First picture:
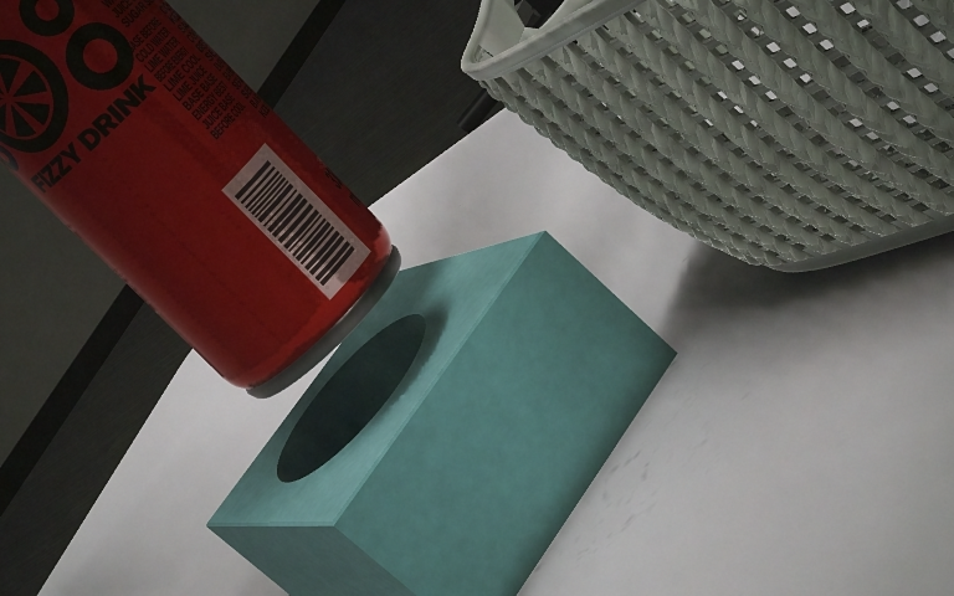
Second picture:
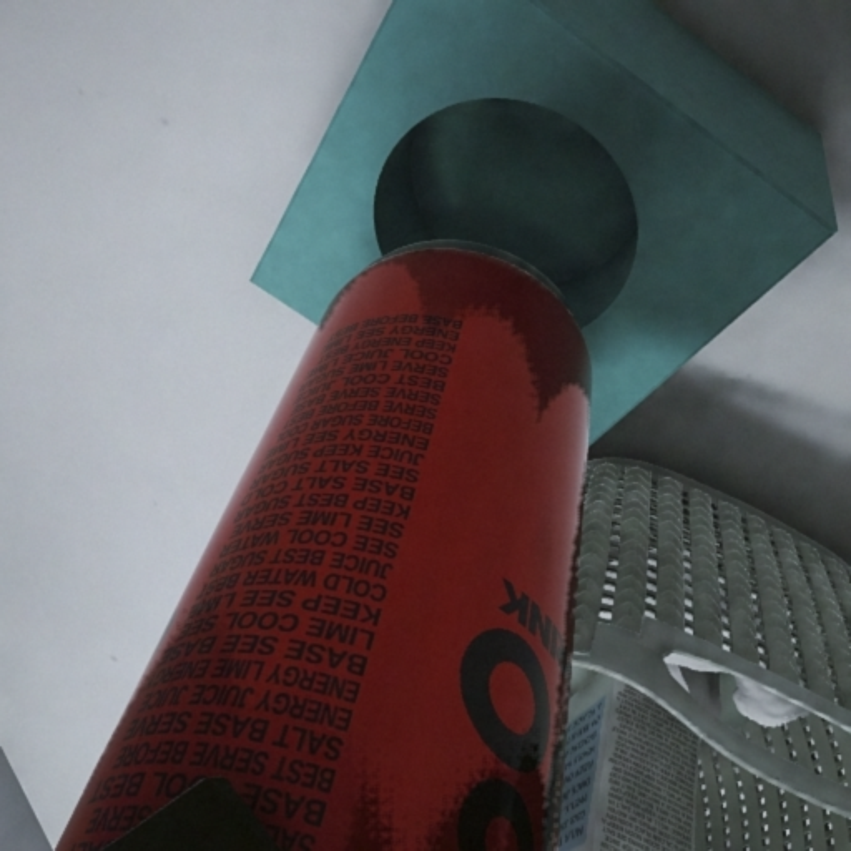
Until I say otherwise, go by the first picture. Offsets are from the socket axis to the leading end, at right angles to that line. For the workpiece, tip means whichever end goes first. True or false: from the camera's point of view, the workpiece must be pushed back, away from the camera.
True

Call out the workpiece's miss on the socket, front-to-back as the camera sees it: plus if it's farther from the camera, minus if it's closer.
-14.1 mm

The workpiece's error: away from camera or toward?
Toward the camera.

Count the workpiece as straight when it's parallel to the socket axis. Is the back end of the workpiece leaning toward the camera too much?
No

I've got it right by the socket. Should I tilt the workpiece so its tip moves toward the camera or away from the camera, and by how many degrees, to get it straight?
Tip away from the camera, 3°

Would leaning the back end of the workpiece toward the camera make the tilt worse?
No

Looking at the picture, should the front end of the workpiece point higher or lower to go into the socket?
higher

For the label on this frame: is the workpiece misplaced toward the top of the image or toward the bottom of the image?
Top

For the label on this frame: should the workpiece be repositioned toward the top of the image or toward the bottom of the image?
Bottom

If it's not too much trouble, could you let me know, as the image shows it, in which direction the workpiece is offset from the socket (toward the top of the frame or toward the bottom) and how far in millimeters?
Toward the top of the frame, 10.2 mm
